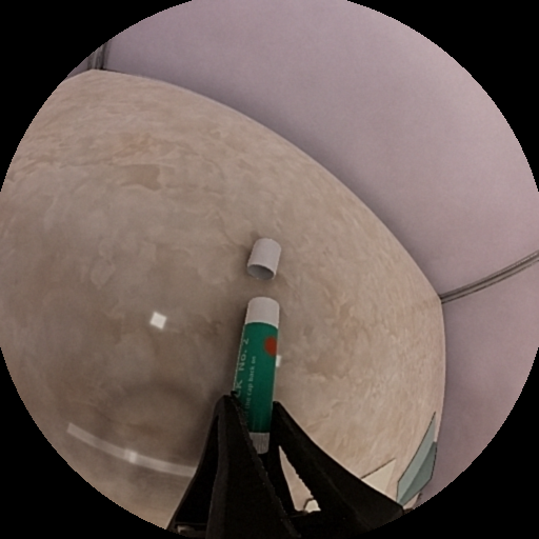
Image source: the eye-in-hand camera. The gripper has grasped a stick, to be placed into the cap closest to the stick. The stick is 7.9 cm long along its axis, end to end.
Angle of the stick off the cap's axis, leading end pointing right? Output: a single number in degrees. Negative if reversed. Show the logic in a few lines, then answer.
Leading end at (264, 305)
50 mm back along its center line: (253, 392)
If it were straight, that would be at (241, 390)
The difference has a component of 10.2 px right
At about 2.02 px/mm, that's 10.2 / 2.02 = 5.0 mm
Its tail end leans asin(5.0 / 50) = 6° that way, so its leading end points left
=> -6

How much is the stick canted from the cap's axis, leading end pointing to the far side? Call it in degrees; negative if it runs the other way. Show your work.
If it were straight, the stick would be seen about 71° from end-on
It's seen about 58° from end-on
Its tail end leans 71 - 58 = 13° to the near side, so its leading end points to the far side
=> 13
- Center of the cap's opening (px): (260, 272)
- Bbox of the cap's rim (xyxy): [246, 264, 274, 279]
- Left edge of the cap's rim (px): (246, 268)
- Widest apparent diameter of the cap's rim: 28 px
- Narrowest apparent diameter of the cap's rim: 13 px
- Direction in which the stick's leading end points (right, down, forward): [0.09, -0.73, 0.67]
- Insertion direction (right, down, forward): [0.22, -0.84, 0.50]
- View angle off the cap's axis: 61°
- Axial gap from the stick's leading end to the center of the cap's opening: 22.3 mm
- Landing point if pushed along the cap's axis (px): (272, 273)
